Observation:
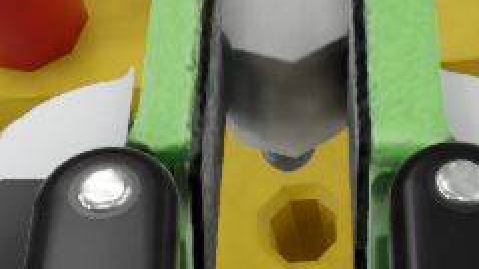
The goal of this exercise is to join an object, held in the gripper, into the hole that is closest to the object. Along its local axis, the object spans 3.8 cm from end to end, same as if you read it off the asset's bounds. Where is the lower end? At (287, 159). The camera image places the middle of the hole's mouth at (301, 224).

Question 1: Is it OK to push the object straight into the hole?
Not yet. Tilt the object's tail end 6° to the left and 8° further from the camera, pivoting on its lower end. Then guide it straight in.
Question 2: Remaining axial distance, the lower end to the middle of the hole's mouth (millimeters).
15.5 mm
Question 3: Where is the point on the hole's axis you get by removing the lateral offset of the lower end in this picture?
(284, 157)
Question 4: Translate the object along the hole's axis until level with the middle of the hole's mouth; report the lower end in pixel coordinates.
(304, 225)
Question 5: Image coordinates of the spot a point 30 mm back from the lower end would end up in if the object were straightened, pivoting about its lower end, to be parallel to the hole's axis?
(250, 6)
